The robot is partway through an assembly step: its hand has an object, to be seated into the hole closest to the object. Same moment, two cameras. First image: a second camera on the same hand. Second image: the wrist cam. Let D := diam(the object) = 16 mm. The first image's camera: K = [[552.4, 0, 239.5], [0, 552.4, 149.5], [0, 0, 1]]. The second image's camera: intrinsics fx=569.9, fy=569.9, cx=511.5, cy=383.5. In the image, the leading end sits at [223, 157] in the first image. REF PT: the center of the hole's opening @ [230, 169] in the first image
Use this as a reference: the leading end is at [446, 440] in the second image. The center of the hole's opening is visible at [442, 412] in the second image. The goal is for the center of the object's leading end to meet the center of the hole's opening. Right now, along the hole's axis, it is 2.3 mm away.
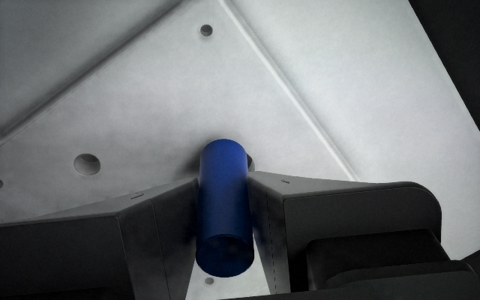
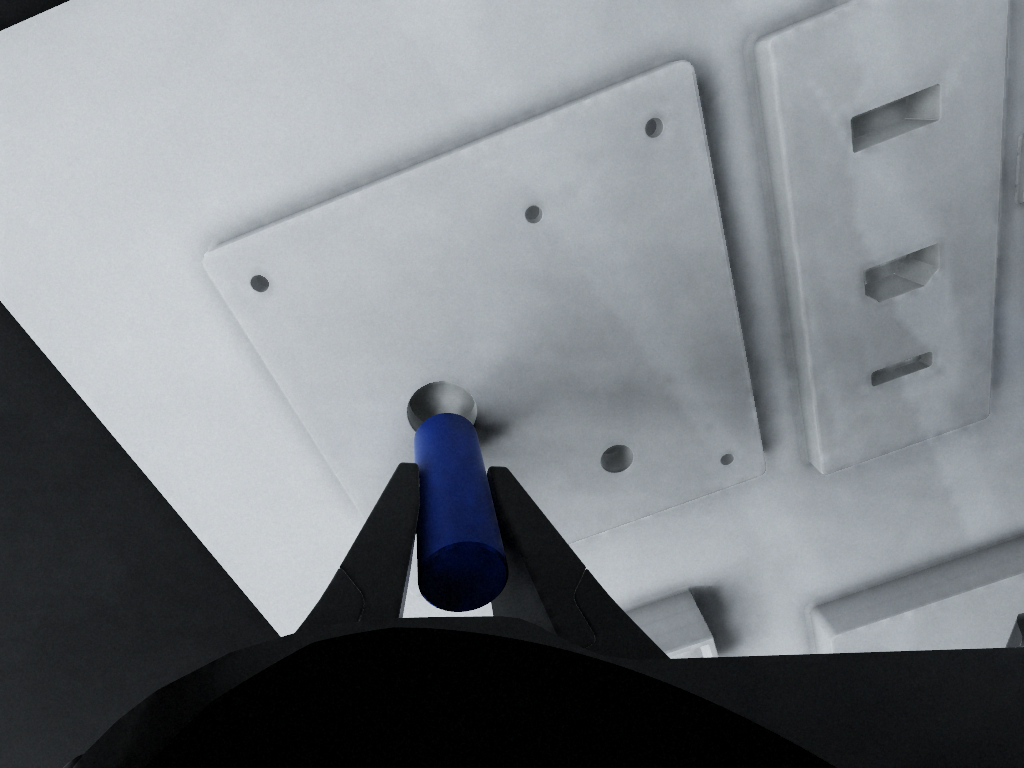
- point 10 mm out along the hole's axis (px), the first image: [232, 185]
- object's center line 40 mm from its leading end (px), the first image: [224, 235]
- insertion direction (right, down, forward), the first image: [-0.08, -0.50, 0.86]
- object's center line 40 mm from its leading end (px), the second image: [459, 545]
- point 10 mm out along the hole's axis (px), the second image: [442, 433]
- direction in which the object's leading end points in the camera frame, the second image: [-0.17, -0.41, 0.90]
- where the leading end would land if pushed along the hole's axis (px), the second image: [445, 435]
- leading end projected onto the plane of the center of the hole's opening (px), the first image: [223, 154]
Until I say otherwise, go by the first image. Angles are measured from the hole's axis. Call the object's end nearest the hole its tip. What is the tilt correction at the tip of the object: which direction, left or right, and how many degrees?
Left, 3°
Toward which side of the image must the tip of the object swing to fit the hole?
Left
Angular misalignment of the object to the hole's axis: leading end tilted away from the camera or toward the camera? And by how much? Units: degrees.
toward, 2°
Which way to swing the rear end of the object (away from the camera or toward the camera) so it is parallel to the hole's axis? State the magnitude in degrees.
toward, 2°
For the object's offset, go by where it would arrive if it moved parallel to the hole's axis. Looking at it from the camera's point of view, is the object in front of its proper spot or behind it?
front
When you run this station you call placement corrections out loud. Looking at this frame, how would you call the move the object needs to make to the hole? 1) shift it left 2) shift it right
2
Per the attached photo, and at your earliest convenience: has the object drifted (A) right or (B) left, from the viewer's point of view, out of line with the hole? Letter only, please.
B
